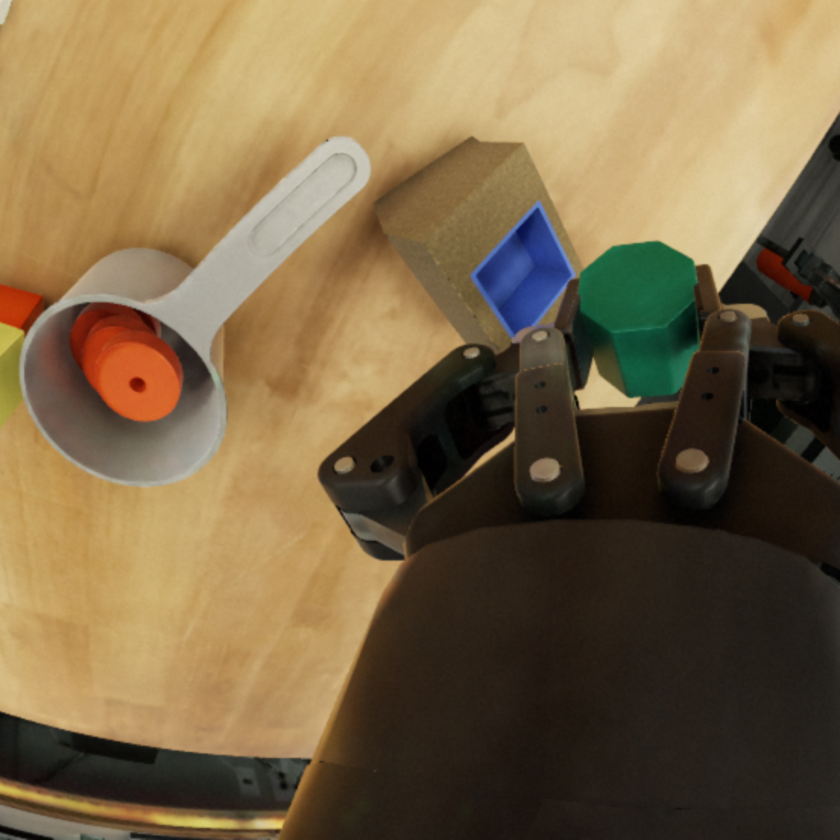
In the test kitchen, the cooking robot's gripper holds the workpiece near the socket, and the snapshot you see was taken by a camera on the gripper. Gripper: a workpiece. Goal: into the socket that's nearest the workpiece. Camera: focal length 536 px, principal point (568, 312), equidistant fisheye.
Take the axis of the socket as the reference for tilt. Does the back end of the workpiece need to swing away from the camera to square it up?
Yes
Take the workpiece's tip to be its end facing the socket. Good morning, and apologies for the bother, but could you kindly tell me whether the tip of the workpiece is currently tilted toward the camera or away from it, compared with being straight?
Away
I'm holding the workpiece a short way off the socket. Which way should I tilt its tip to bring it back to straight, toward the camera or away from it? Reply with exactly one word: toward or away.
toward
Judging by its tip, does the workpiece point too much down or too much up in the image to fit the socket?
up
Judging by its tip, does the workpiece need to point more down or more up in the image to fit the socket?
down
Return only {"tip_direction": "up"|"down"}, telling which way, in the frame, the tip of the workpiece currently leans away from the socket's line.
{"tip_direction": "up"}
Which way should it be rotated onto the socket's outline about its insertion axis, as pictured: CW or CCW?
CCW
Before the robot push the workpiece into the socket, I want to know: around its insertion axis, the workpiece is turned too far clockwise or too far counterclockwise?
Too far clockwise
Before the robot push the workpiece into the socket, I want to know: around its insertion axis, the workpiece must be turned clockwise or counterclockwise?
Counterclockwise
